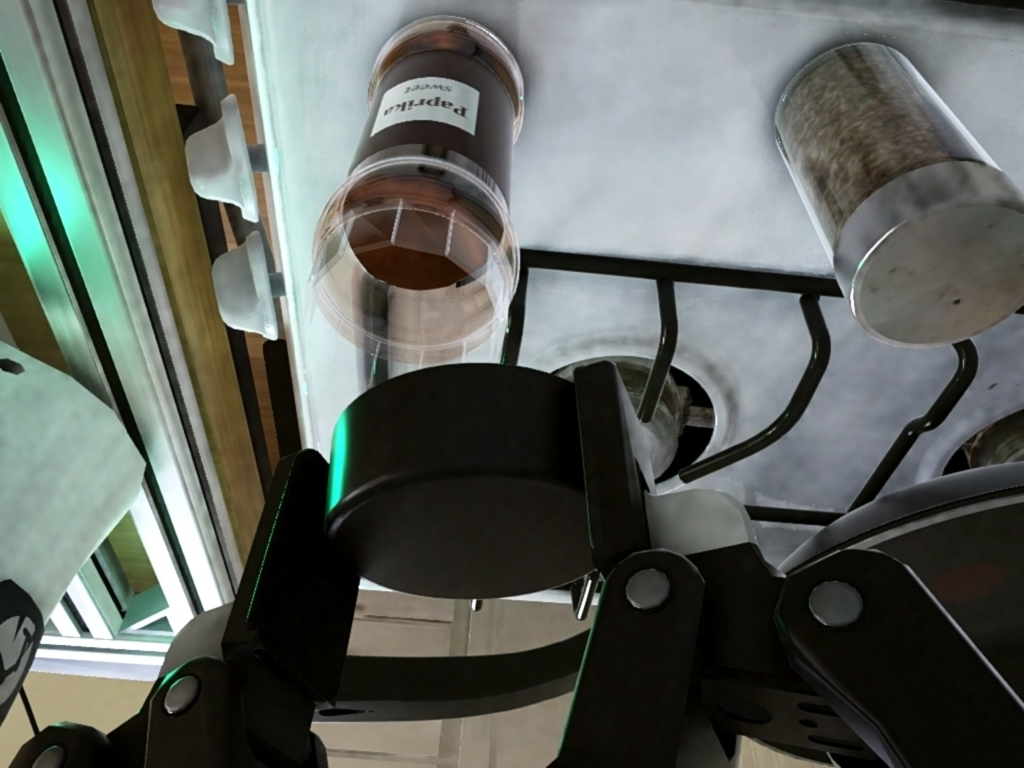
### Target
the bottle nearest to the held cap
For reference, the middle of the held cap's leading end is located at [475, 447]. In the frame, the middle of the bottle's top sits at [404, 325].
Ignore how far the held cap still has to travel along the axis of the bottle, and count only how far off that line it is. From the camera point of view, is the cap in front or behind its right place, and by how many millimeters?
In front, 6 mm

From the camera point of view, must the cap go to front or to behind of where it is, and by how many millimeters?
To behind, 6 mm

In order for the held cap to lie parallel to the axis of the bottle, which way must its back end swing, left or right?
left

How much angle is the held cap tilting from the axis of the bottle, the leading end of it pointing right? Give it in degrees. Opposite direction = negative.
-5

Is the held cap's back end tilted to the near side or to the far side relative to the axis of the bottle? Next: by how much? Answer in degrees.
far side, 8°

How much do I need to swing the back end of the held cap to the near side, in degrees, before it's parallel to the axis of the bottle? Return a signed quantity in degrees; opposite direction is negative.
8
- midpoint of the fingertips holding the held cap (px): [460, 434]
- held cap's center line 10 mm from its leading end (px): [476, 497]
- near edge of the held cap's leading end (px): [496, 361]
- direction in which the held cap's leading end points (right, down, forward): [-0.04, -0.80, 0.60]
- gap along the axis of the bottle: 37 mm
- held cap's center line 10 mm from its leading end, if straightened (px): [471, 492]
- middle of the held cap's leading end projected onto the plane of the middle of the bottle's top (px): [485, 315]
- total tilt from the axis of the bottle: 10°
